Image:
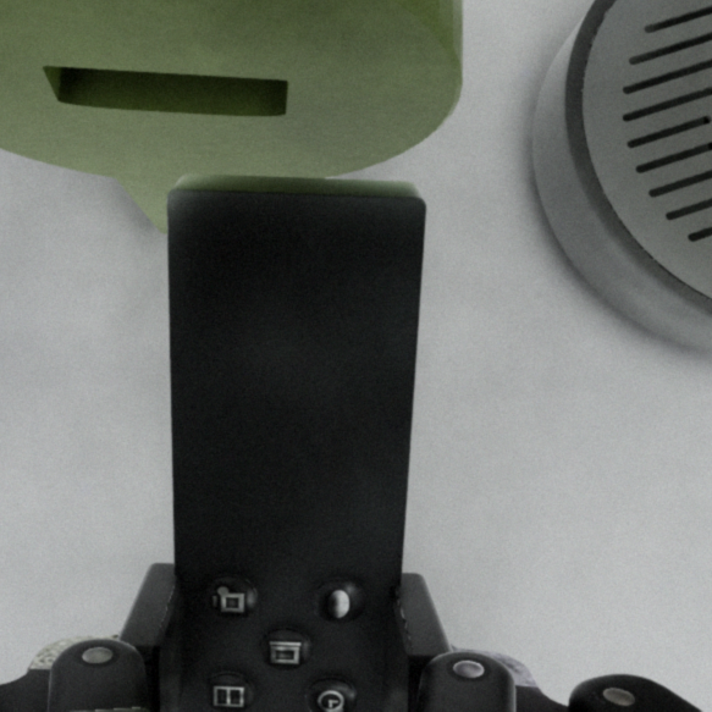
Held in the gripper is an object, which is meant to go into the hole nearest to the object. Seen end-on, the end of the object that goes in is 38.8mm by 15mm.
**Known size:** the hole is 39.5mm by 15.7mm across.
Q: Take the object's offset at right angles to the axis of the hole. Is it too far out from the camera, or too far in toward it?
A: Too far in toward the camera, 11.2 mm.

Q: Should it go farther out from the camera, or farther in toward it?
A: Farther out from the camera, 11.2 mm.

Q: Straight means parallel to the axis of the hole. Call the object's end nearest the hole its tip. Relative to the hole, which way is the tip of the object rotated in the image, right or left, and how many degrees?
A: Left, 3 degrees

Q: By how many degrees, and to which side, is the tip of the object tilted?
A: 3° to the left

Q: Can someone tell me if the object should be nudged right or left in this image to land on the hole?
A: It should be nudged left.

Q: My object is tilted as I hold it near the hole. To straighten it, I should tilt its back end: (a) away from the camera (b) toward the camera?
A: b

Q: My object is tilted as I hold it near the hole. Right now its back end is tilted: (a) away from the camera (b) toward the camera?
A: a
